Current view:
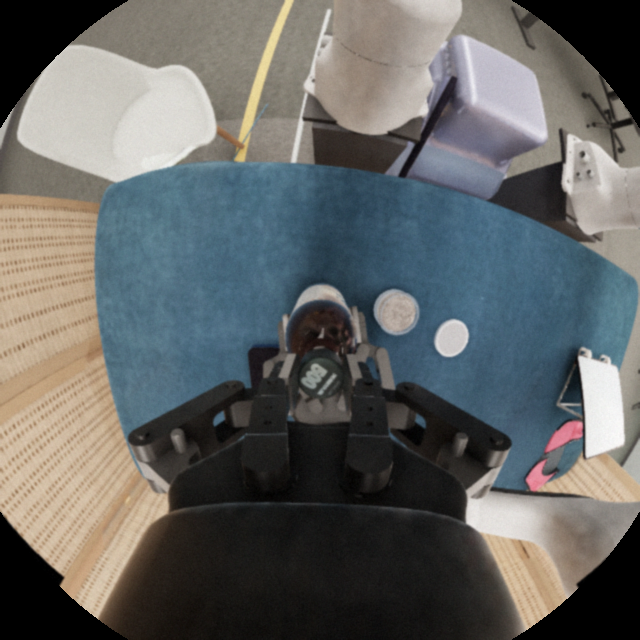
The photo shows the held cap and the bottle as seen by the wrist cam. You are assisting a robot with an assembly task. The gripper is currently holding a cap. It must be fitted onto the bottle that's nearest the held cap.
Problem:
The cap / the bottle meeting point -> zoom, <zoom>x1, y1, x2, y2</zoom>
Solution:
<zoom>270, 300, 370, 400</zoom>
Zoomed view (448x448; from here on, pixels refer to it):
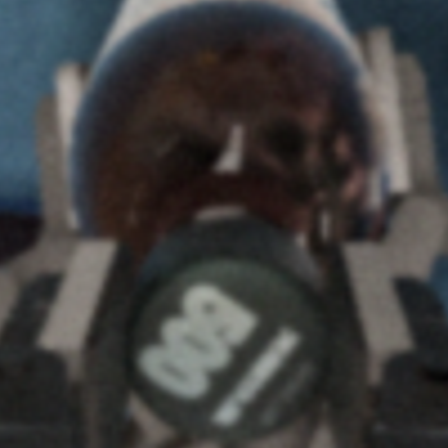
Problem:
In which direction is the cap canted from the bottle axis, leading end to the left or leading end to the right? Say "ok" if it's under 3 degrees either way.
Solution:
ok
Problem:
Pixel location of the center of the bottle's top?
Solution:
(229, 281)
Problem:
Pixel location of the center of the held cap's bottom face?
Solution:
(229, 307)
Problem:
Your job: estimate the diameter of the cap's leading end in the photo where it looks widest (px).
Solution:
195 px
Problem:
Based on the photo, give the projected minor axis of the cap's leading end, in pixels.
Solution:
177 px
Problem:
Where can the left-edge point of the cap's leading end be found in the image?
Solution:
(131, 306)
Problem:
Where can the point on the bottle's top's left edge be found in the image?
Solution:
(149, 280)
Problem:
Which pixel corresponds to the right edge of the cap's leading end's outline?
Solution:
(327, 307)
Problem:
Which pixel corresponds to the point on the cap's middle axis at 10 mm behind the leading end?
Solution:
(228, 337)
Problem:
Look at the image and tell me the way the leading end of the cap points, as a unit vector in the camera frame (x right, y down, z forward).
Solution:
[0.02, -0.23, 0.97]
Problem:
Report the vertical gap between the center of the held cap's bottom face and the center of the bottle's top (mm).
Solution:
10.7 mm
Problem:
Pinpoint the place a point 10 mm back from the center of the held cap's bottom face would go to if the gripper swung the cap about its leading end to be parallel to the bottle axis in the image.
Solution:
(229, 338)
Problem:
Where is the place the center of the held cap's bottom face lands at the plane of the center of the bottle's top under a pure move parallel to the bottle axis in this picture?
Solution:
(229, 277)
